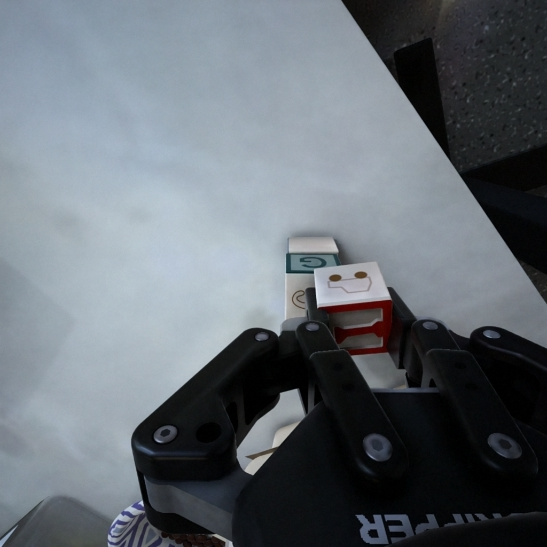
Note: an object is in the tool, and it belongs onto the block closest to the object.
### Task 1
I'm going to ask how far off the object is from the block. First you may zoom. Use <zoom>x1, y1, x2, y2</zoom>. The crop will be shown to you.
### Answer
<zoom>250, 180, 500, 430</zoom>
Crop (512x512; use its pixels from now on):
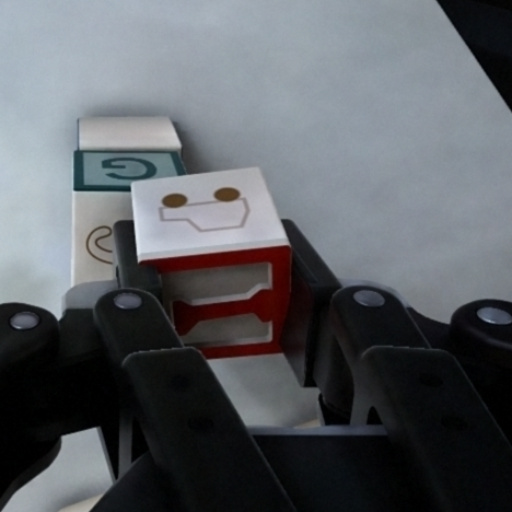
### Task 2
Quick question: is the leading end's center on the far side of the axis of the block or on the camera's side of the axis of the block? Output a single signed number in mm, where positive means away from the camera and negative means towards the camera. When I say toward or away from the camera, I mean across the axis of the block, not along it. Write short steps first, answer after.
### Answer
Leading end at (198, 224), block at (131, 244)
Gap along the axis ≈ 3.6 mm
Pushed straight on, it lands at (196, 217)
Its miss has a component of 10.8 px towards the camera
Scale that way ≈ 3.59 px/mm
Offset = 10.8 / 3.59 = 3.0 mm
Answer: -3.0
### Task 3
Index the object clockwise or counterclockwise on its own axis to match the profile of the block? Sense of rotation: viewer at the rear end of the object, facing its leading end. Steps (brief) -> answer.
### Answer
Across its leading end, its midline runs from (137, 230) to (261, 217)
Matched to the block, that would run from (136, 222) to (260, 225)
So it's rolled about 9° counterclockwise
Answer: clockwise
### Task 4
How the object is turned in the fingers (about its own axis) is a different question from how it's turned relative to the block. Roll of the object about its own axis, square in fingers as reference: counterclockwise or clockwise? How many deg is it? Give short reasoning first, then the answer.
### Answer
Across its leading end, its midline runs from (137, 230) to (261, 217)
Square in the fingers, that would run from (136, 223) to (260, 224)
So it's rolled about 9° counterclockwise
Answer: counterclockwise, 9°
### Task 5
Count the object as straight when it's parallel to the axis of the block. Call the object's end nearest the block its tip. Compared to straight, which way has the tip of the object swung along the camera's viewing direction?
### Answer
Toward the camera
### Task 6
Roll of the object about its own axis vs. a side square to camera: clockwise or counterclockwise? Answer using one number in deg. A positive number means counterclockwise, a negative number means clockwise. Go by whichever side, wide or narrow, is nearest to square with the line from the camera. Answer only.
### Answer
-6
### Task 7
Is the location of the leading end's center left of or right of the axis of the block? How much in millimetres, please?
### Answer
right, 17.3 mm
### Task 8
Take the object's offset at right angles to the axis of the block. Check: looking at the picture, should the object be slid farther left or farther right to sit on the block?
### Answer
Farther left
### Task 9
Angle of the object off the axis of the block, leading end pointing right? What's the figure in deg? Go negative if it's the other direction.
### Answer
4
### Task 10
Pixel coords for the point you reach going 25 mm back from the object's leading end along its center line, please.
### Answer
(213, 292)
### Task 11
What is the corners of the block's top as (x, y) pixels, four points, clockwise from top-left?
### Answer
(72, 188), (195, 190), (186, 297), (70, 295)
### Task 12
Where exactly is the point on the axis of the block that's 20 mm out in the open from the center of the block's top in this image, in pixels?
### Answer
(137, 284)
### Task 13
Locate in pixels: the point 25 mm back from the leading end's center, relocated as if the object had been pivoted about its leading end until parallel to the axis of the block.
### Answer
(217, 274)
